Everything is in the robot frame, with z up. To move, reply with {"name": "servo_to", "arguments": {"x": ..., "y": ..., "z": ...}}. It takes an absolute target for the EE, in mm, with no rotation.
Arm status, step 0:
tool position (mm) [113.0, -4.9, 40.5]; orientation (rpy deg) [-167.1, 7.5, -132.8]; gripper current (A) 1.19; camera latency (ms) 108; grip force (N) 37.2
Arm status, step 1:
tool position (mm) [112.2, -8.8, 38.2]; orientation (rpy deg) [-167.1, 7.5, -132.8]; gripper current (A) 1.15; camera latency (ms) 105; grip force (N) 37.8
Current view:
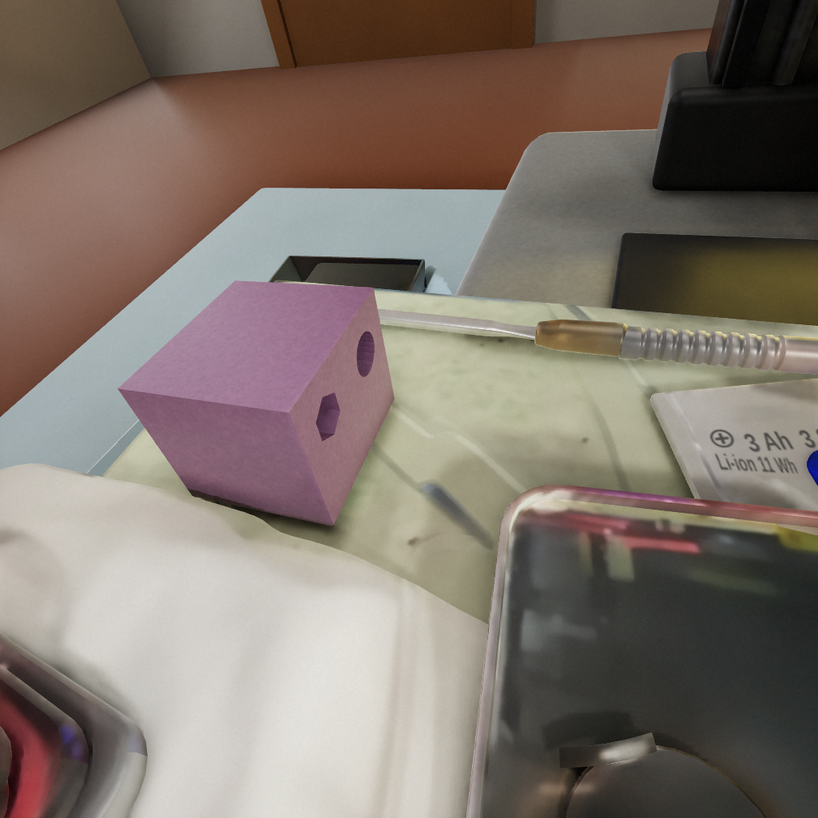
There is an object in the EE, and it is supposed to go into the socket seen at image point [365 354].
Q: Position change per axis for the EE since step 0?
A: [-0.8, -3.9, -2.3]
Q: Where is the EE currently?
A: [112.2, -8.8, 38.2]
